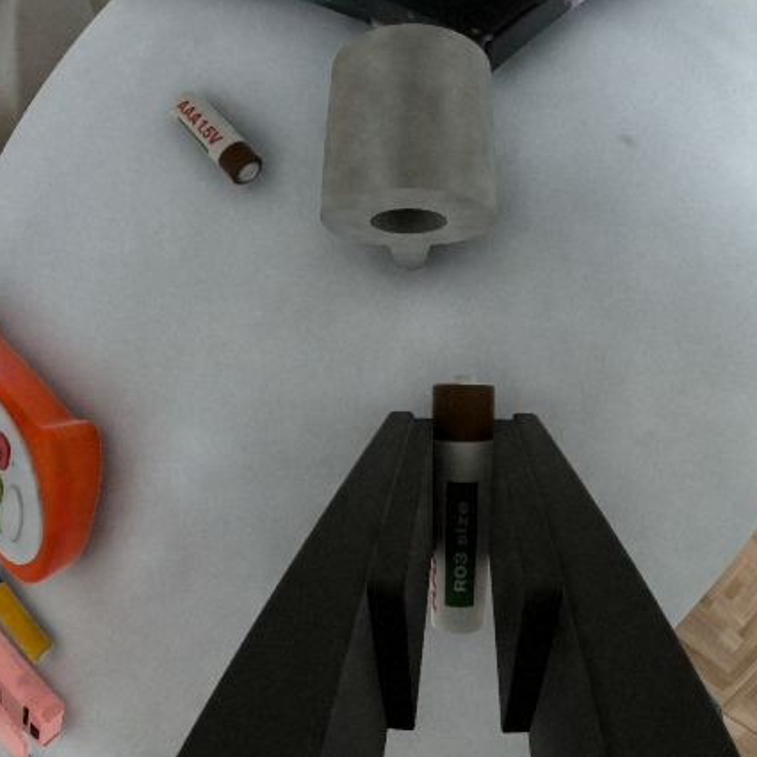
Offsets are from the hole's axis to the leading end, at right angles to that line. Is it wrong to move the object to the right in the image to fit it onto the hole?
Yes

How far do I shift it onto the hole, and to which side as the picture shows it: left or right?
9 mm to the left

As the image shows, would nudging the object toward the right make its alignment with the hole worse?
Yes

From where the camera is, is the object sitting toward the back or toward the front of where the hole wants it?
front

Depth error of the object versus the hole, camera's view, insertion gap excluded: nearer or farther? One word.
nearer
